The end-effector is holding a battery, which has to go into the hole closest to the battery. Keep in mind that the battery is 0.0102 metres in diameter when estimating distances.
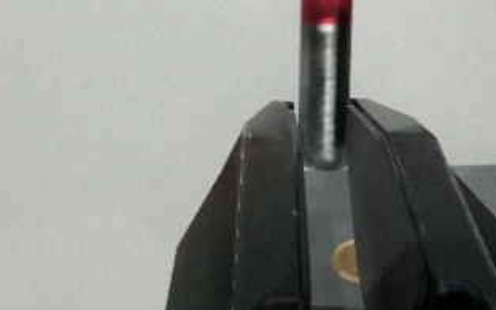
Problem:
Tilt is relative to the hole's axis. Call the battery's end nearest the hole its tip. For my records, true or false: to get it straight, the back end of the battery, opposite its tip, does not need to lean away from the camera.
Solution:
True
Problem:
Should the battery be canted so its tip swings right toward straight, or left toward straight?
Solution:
Right
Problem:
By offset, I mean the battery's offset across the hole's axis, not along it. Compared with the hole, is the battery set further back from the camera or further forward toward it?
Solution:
Further forward
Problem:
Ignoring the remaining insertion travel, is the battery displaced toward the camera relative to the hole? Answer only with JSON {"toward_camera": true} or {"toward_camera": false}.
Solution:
{"toward_camera": true}
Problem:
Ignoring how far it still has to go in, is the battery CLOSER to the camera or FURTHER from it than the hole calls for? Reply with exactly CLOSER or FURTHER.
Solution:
CLOSER
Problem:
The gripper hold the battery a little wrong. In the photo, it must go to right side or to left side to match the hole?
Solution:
Right side
